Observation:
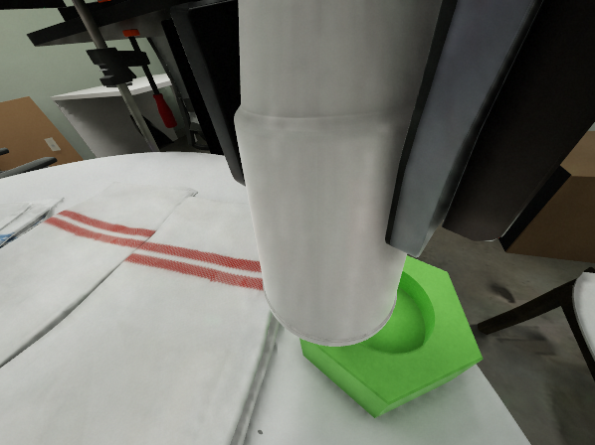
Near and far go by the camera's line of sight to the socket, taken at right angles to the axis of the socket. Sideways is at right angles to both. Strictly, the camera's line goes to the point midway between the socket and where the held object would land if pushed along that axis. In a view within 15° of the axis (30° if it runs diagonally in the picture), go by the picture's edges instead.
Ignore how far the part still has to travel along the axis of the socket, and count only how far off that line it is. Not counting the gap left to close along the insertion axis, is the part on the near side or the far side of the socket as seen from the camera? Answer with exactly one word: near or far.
near
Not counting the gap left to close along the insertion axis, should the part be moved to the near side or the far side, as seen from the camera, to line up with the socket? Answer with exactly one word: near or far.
far
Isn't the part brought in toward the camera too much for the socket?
Yes
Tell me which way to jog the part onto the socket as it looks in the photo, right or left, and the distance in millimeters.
Right, 20.8 millimeters
